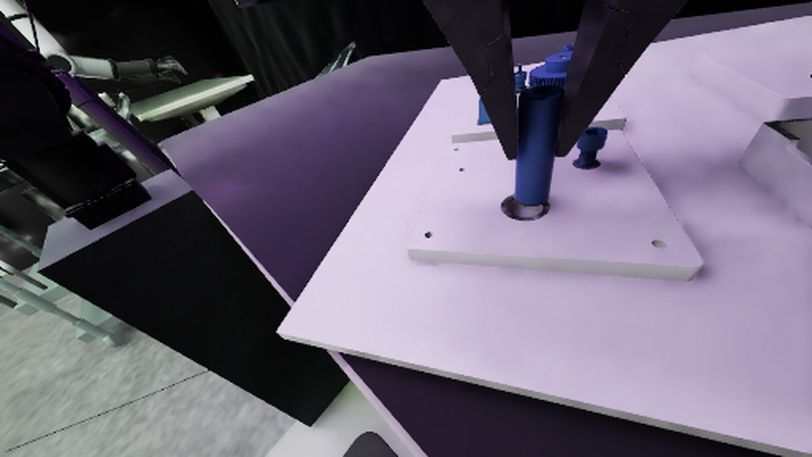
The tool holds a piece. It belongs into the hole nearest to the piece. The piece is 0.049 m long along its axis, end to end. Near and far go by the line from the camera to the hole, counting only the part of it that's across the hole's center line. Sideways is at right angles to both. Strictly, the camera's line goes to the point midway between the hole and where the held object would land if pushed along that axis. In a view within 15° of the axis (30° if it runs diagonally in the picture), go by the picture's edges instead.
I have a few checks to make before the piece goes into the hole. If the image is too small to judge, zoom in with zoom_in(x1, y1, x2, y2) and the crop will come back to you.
zoom_in(430, 50, 610, 230)
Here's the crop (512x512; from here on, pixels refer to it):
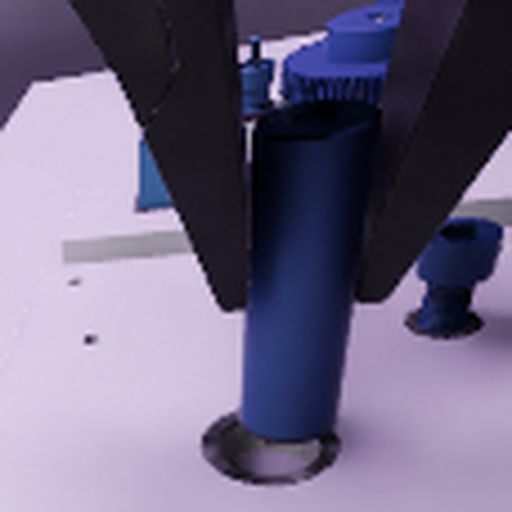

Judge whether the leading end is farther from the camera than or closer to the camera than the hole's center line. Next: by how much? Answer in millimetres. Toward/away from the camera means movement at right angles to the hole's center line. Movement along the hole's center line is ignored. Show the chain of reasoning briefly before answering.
Leading end at (287, 419), hole at (268, 443)
Gap along the axis ≈ 2.7 mm
Pushed straight in, it lands at (286, 431)
Its miss has a component of 12.7 px farther from the camera
Scale that way ≈ 3.51 px/mm
Offset = 12.7 / 3.51 = 3.6 mm
Answer: 3.6 mm farther
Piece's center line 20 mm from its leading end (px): (296, 314)
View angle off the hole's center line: 52°
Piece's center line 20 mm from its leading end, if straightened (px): (296, 315)
